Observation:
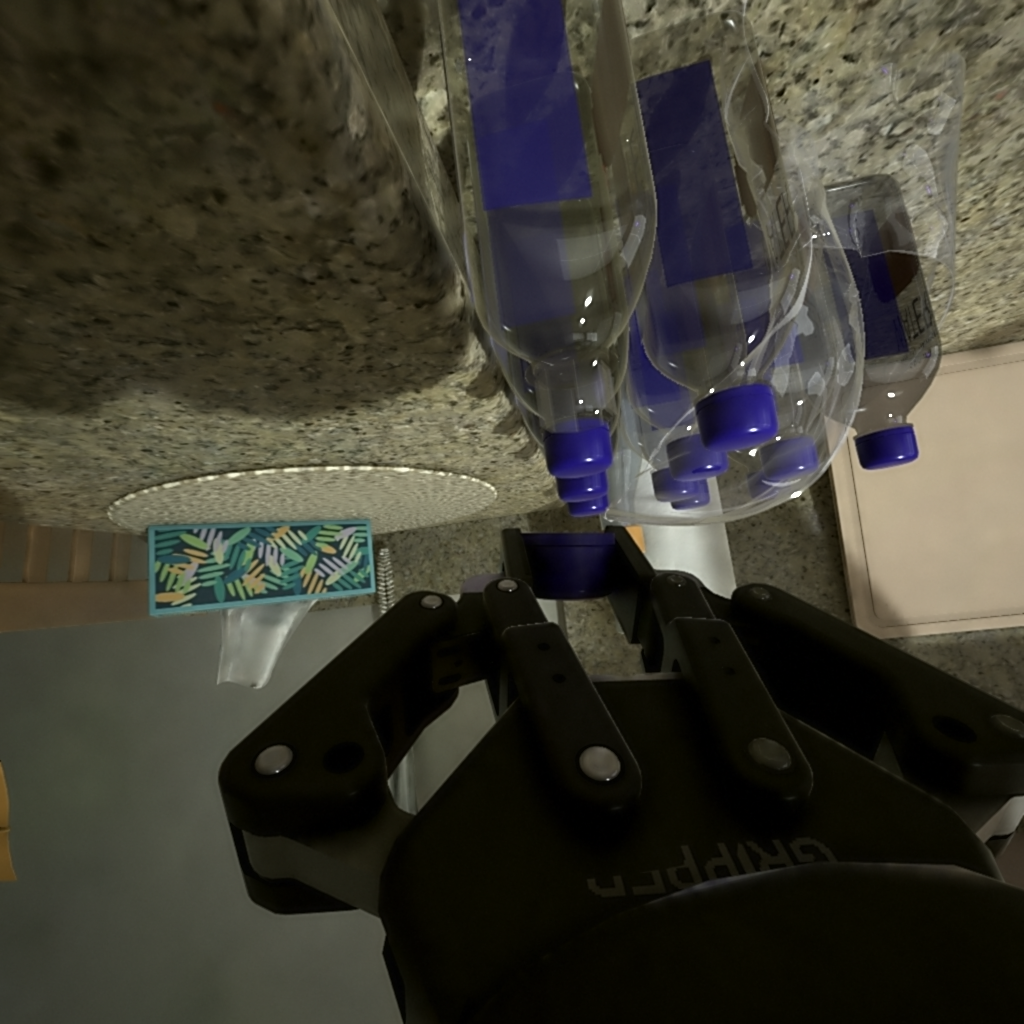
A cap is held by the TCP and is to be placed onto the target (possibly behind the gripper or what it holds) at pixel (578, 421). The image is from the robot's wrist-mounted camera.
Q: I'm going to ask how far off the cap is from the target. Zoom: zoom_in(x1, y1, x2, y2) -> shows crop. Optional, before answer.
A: zoom_in(420, 340, 690, 610)
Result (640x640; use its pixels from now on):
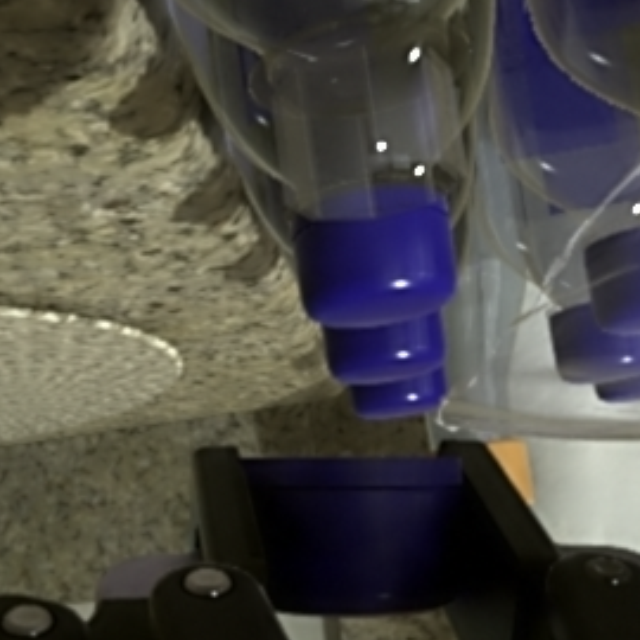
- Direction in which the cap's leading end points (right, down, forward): [0.00, -1.00, 0.04]
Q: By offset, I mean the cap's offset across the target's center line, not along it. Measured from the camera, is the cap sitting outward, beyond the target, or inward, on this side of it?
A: Inward
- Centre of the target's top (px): (376, 192)
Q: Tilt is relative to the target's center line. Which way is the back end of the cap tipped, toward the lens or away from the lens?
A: Away from the lens
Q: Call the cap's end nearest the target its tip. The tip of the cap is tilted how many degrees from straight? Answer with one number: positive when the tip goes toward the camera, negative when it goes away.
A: +5.5°
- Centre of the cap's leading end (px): (346, 457)
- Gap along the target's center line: 36.9 mm
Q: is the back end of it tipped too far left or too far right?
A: left
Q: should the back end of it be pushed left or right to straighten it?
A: right
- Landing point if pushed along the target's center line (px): (311, 196)
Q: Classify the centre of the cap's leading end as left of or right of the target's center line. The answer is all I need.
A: Left
